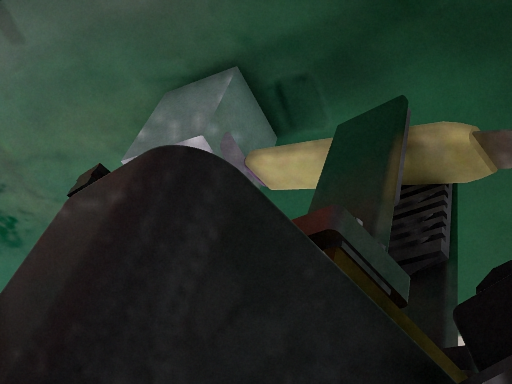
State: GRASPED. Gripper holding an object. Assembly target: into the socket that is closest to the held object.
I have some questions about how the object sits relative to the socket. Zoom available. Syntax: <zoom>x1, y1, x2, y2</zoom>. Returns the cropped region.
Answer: <zoom>150, 60, 340, 250</zoom>
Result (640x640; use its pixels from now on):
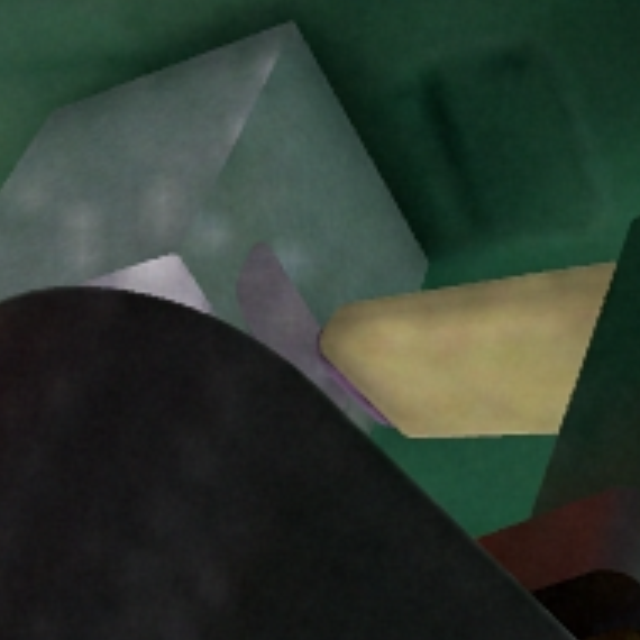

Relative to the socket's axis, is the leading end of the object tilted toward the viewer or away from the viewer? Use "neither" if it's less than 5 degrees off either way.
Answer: Away

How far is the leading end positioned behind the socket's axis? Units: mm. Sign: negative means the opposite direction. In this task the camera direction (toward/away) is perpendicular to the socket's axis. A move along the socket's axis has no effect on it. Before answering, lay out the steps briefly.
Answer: Leading end at [354, 373], socket at [294, 341]
Gap along the axis ≈ 3.0 mm
Pushed straight in, it lands at [333, 379]
Its miss has a component of 27.6 px away from the viewer
Scale that way ≈ 3.79 px/mm
Offset = 27.6 / 3.79 = 7.3 mm
Answer: 7.3

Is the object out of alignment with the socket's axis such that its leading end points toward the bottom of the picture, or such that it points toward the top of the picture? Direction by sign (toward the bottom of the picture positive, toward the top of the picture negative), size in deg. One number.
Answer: -5
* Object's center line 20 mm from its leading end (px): [450, 364]
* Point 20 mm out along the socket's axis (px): [439, 300]
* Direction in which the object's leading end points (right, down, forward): [-0.55, 0.02, 0.83]
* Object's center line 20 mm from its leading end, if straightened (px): [499, 334]
